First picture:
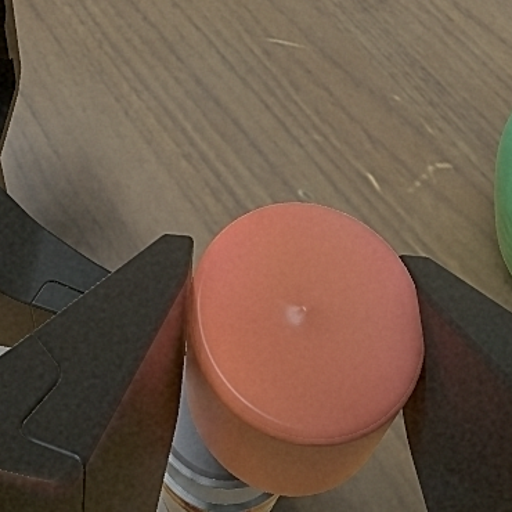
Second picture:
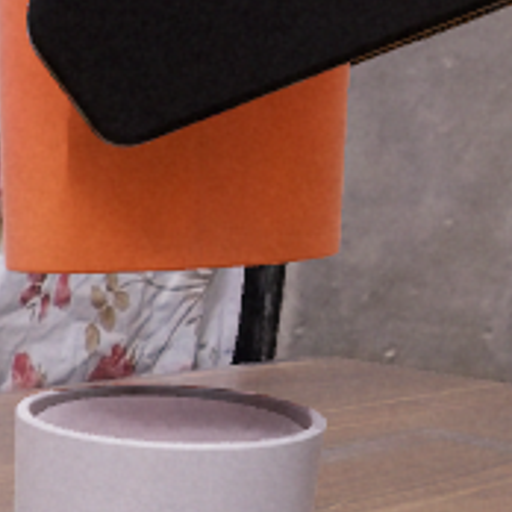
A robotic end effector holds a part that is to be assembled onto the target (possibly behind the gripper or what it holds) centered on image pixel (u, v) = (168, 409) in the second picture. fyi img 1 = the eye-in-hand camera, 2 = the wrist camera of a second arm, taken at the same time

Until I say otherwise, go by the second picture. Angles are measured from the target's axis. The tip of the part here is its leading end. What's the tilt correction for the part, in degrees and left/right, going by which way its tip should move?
4° left

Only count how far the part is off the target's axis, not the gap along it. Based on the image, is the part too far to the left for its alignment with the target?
Yes

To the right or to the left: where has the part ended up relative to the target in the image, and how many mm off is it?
To the left, 1.0 mm

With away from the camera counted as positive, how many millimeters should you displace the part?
-7.7 mm

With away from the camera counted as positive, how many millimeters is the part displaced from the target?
7.7 mm
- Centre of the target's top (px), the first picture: (226, 390)
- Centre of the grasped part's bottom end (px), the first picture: (285, 377)
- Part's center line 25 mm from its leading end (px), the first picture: (307, 307)
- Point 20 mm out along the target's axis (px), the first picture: (231, 354)
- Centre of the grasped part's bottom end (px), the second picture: (167, 260)
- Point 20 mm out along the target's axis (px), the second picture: (190, 138)
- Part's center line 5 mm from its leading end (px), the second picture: (167, 196)
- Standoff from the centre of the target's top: 11.0 mm
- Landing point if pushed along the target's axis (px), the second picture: (157, 392)
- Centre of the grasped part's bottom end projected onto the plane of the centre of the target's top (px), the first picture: (279, 395)
